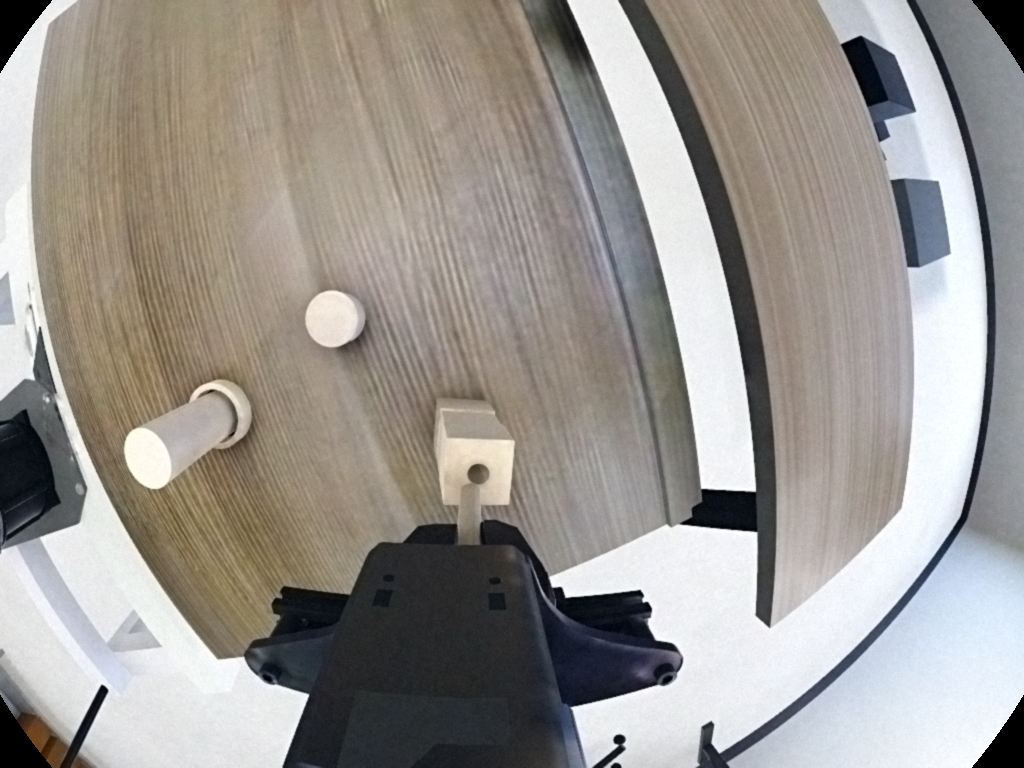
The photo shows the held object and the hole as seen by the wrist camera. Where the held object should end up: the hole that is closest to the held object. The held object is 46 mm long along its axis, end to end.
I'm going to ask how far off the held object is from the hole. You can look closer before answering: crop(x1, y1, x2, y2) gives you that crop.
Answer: crop(440, 450, 550, 560)
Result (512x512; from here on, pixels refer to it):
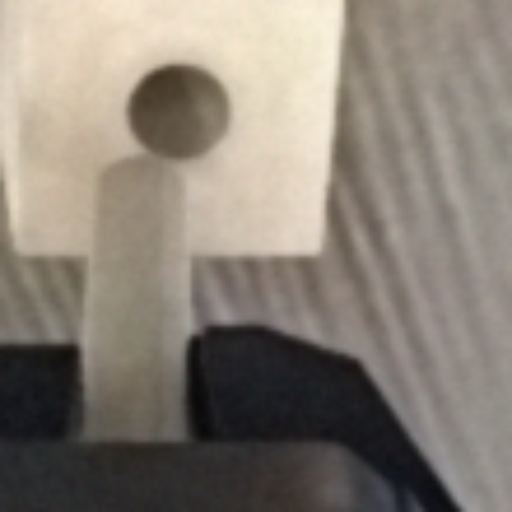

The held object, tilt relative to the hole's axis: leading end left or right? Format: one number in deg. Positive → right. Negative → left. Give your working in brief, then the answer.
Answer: Leading end at [140, 194]
30 mm back along its center line: [136, 388]
If it were straight, that would be at [193, 358]
The difference has a component of 63.7 px left
At about 13.13 px/mm, that's 63.7 / 13.13 = 4.9 mm
Its tail end leans asin(4.9 / 30) = 9° that way, so its leading end points right
=> +9

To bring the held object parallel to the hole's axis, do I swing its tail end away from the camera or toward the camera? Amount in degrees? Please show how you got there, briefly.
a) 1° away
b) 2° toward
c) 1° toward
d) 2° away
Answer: Leading end at [140, 194]
30 mm back along its center line: [136, 388]
If it were straight, that would be at [193, 358]
The difference has a component of 13.1 px away from the camera
At about 11.15 px/mm, that's 13.1 / 11.15 = 1.2 mm
Its tail end leans asin(1.2 / 30) = 2° that way, so its leading end points toward the camera
=> b

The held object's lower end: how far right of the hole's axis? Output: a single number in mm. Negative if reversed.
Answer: -5.7

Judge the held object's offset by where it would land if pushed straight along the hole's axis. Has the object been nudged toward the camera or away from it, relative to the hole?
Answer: Away from it

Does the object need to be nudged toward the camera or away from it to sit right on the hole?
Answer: Toward it
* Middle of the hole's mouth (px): [178, 113]
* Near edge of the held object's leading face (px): [125, 154]
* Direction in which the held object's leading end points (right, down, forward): [-0.08, -0.26, 0.96]
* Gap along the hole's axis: 2.8 mm
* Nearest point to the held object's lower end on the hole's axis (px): [183, 125]
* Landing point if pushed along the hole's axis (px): [136, 182]
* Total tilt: 10°
